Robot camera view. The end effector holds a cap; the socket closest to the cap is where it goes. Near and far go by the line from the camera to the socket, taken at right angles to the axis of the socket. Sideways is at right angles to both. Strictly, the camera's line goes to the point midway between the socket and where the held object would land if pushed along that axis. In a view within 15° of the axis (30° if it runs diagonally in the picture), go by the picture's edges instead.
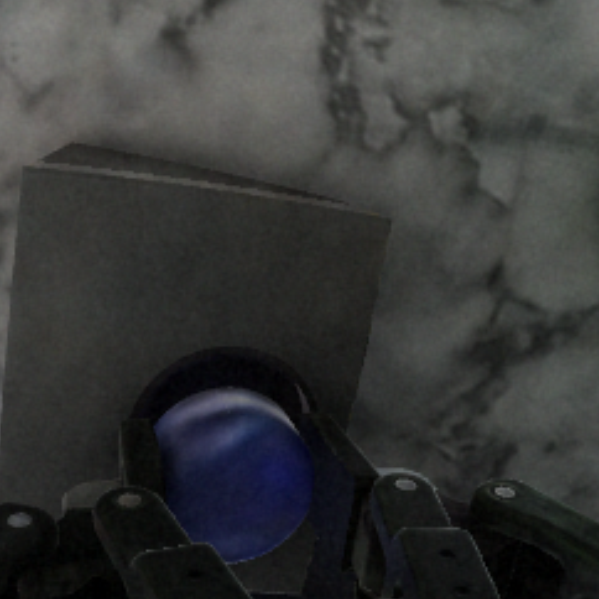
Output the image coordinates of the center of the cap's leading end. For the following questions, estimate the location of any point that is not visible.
(220, 461)

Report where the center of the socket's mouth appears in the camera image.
(224, 442)

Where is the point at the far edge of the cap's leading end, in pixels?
(241, 523)

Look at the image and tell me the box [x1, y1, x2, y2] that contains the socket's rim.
[133, 354, 311, 521]

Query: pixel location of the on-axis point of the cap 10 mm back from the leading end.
(227, 482)

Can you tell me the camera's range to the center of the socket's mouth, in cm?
17.6 cm

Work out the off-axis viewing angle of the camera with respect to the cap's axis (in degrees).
31

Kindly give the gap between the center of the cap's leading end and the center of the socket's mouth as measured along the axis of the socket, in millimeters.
3.0

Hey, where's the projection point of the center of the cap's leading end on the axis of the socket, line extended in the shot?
(226, 447)

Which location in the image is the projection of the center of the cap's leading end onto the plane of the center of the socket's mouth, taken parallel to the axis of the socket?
(218, 456)

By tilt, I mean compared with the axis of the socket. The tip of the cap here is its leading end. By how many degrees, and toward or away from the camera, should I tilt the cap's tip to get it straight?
4 degrees, away from the camera.

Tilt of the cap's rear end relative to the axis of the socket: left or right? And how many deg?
1 deg right

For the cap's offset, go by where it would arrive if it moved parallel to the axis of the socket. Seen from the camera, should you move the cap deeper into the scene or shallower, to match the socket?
Shallower

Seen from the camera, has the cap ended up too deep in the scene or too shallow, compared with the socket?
Too deep

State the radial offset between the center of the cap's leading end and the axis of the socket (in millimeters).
3.9
